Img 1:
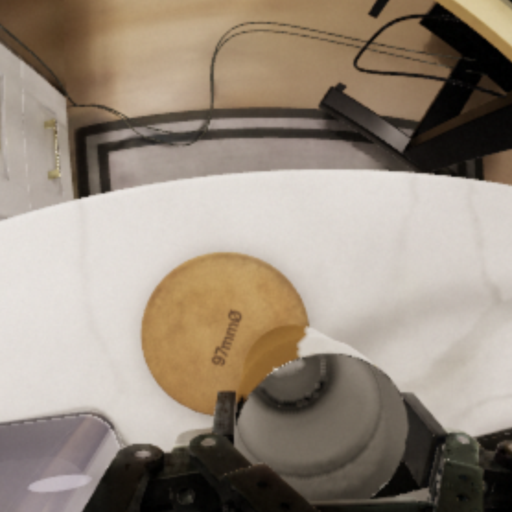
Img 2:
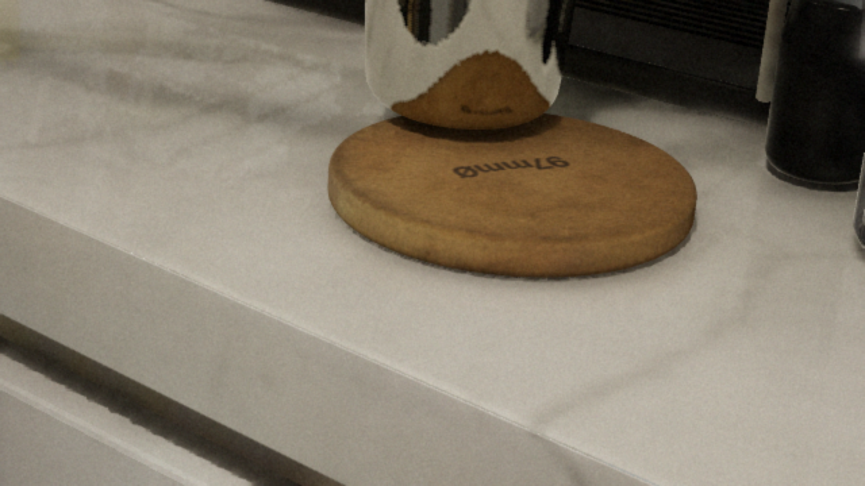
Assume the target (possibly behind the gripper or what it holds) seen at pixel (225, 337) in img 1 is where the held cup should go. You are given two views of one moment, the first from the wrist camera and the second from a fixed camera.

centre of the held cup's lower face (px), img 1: [290, 369]
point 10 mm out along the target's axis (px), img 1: [225, 341]
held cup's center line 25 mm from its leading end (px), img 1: [296, 382]
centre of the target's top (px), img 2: [513, 168]
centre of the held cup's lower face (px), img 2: [459, 104]
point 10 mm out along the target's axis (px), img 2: [516, 133]
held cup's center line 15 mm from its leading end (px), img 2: [464, 55]
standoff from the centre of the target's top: 3 mm
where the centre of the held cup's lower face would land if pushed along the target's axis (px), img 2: [459, 115]
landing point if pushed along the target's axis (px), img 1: [289, 367]
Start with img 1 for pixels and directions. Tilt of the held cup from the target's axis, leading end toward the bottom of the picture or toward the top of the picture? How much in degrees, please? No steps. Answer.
0.7 degrees up
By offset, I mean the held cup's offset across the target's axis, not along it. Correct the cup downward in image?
No
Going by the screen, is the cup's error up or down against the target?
The error is down on the screen.
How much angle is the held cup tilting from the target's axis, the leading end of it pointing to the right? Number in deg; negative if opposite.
0.7
